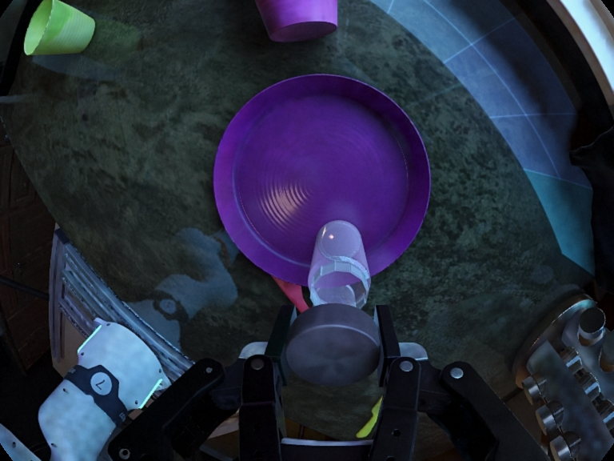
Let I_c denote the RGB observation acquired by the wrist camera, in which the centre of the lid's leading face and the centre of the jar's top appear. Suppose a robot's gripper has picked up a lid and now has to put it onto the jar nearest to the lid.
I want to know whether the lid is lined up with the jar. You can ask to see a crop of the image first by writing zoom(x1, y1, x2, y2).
zoom(250, 220, 420, 390)
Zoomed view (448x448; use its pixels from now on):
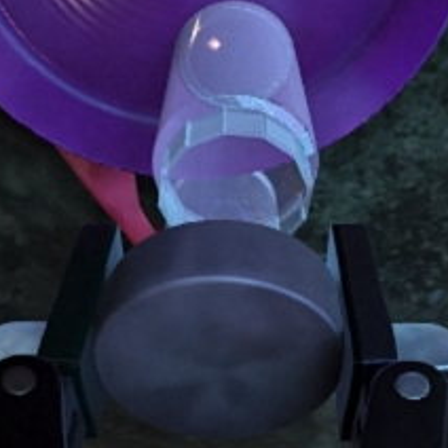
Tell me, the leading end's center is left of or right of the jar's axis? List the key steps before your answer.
Leading end at (221, 309), jar at (235, 197)
Gap along the axis ≈ 41.5 mm
Pushed straight on, it lands at (225, 188)
Its miss has a component of 9.9 px left
Scale that way ≈ 4.25 px/mm
Offset = 9.9 / 4.25 = 2.3 mm
Answer: Left
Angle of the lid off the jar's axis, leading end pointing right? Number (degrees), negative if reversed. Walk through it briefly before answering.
Leading end at (221, 309)
10 mm back along its center line: (219, 349)
If it were straight, that would be at (219, 348)
The difference has a component of 0.6 px left
At about 5.83 px/mm, that's 0.6 / 5.83 = 0.1 mm
Its rear end leans asin(0.1 / 10) = 1° that way, so its leading end points right
Answer: 1
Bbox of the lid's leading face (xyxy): [105, 219, 338, 381]
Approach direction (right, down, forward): [0.11, -0.34, 0.94]
